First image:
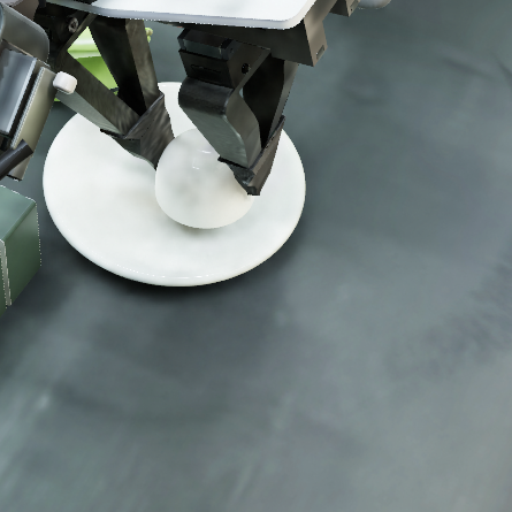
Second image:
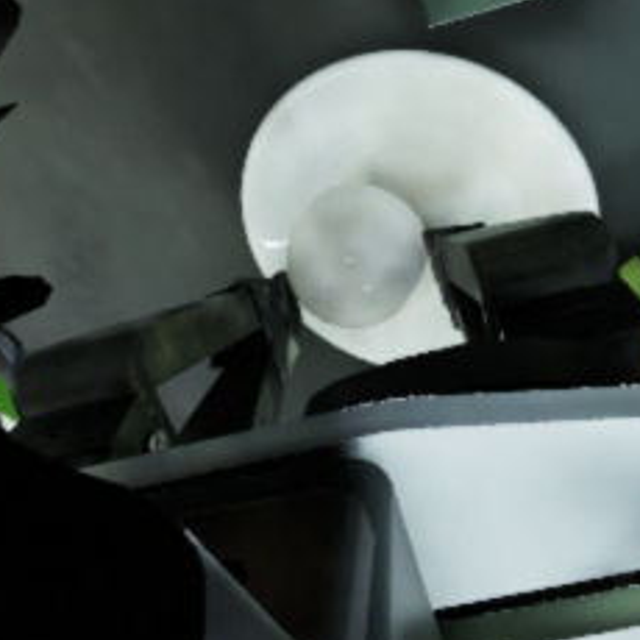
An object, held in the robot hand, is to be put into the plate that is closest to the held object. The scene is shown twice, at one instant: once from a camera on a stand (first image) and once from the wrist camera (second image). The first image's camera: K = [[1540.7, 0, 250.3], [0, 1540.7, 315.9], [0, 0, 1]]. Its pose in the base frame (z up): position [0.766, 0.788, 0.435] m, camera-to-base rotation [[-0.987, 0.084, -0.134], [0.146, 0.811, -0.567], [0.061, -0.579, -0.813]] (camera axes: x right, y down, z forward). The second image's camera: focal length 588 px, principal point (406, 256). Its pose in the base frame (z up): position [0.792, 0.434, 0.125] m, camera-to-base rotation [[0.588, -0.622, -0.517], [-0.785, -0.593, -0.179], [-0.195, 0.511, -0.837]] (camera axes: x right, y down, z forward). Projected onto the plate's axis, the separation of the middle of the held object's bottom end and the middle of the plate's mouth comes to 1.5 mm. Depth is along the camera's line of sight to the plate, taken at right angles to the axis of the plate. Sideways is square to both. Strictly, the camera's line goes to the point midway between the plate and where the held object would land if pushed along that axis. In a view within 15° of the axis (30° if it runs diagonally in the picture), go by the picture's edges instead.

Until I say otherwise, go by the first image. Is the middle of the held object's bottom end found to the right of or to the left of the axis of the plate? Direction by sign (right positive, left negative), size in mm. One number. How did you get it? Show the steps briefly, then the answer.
Leading end at (205, 191), plate at (176, 177)
Gap along the axis ≈ 1.5 mm
Pushed straight in, it lands at (205, 193)
Its miss has a component of 29.7 px right
Scale that way ≈ 2.63 px/mm
Offset = 29.7 / 2.63 = 11.3 mm
So: 11.3
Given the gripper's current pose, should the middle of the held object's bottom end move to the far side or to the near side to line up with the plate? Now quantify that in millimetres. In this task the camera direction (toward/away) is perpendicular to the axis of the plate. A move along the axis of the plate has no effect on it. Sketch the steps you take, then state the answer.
The first image: leading end at (205, 191), plate at (176, 177)
The second image: leading end at (361, 244), plate at (408, 238)
Let g be the gap along the axis, d the offset away from the first image's camera, and s the offset to the right in the first image
s ≈ 11.3 mm
In the first image it looks -4.6 mm out along the axis: 0.65 g + 0.76 d - 0.01 s = -4.6
In the second image it looks -11.6 mm across the axis (right is positive): 0.89 d - 0.46 s = -11.6
Solving: g = 1.5 mm, d = -7.2 mm
So: Far side, 7.2 mm
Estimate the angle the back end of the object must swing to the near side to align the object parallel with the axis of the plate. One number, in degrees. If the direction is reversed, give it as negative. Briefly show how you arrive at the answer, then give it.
Leading end at (205, 191)
20 mm back along its center line: (206, 155)
If it were straight, that would be at (207, 156)
The difference has a component of 0.8 px to the far side
At about 2.05 px/mm, that's 0.8 / 2.05 = 0.4 mm
Its back end leans asin(0.4 / 20) = 1° that way, so its leading end points to the near side
So: 1
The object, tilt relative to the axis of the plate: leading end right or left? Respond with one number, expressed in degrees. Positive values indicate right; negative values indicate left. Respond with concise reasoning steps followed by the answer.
Leading end at (205, 191)
20 mm back along its center line: (206, 155)
If it were straight, that would be at (207, 156)
The difference has a component of 1.3 px left
At about 2.72 px/mm, that's 1.3 / 2.72 = 0.5 mm
Its back end leans asin(0.5 / 20) = 1° that way, so its leading end points right
So: 1
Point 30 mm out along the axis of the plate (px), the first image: (178, 124)
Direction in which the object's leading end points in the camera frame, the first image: [-0.04, 0.60, 0.80]
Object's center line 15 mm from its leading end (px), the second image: (348, 272)
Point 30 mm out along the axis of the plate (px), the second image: (384, 300)
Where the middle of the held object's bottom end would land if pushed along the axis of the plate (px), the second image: (363, 241)
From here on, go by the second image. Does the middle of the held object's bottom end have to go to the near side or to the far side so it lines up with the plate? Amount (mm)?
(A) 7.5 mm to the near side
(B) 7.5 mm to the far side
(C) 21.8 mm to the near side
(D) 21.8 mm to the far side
A
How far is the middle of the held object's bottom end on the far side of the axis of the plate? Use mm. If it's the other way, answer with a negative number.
7.5
